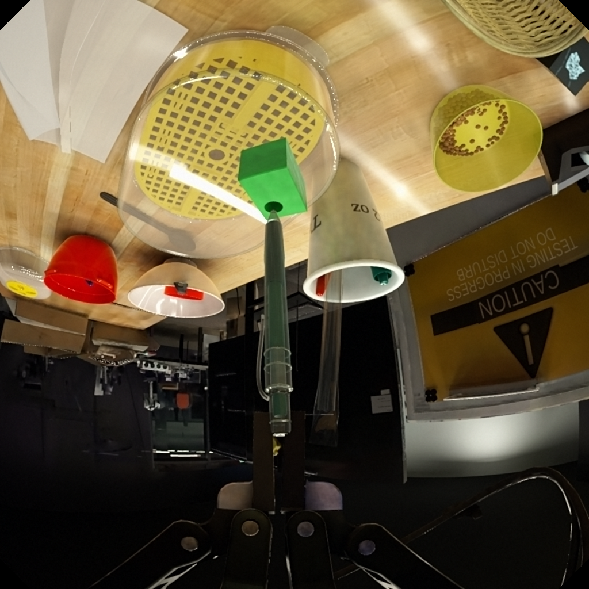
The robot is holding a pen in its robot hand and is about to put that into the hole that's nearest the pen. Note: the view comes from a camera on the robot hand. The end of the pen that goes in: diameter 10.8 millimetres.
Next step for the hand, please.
Swing the pen's tail end 21° to the far side, pivoting on its leading end. Move the pen 8.3 mm to the far side. Then push it straight in.
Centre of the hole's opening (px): [273, 207]
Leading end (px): [273, 211]
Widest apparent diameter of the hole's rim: 19 px
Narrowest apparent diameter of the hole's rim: 12 px
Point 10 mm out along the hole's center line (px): [273, 218]
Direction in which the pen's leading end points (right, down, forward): [-0.07, -0.76, 0.65]
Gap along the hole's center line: 10.0 mm
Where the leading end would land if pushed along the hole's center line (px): [273, 199]
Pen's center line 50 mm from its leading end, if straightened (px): [273, 279]
